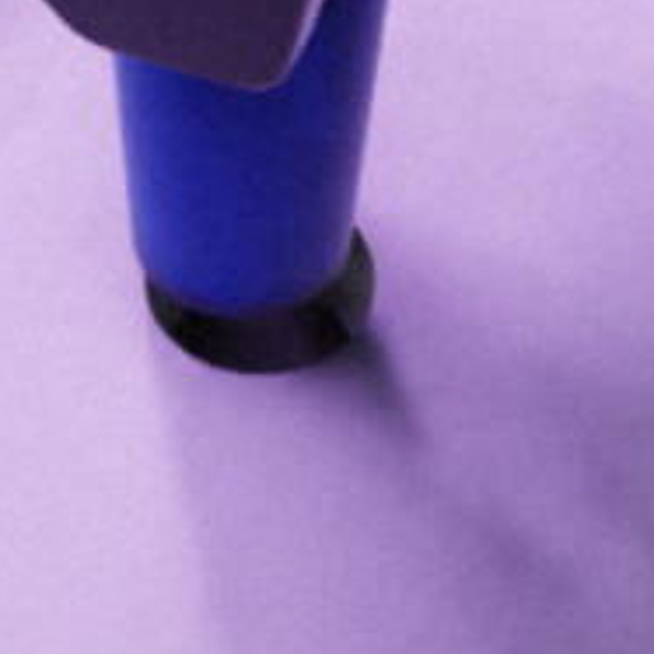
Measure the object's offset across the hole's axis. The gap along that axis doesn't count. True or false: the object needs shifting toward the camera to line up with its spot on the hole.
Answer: True

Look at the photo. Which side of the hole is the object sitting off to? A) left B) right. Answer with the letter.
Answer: A
